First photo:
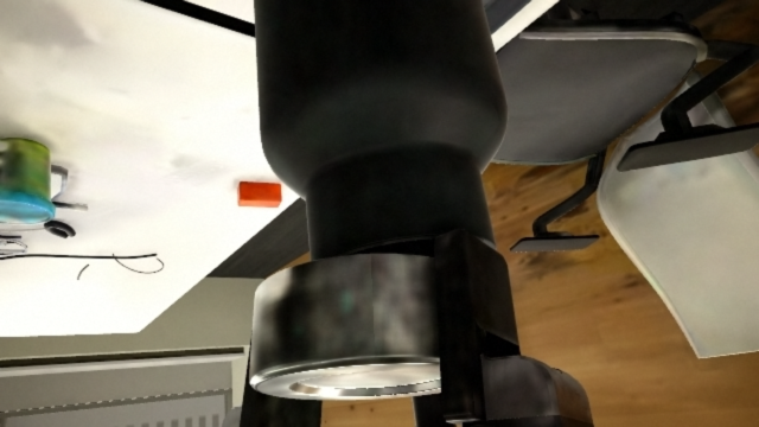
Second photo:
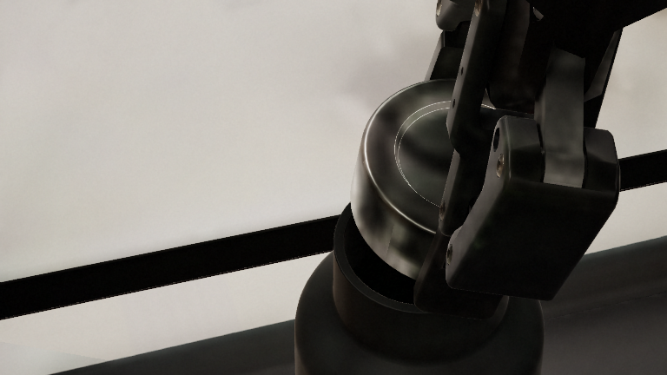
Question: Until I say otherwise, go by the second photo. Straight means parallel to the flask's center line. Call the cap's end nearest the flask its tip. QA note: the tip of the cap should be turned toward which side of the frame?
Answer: Right

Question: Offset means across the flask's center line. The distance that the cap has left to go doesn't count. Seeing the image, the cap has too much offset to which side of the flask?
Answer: The right

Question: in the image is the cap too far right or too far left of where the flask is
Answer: too far right

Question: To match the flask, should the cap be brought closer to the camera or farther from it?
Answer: Closer

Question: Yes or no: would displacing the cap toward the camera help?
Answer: Yes

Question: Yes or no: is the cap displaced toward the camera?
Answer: No
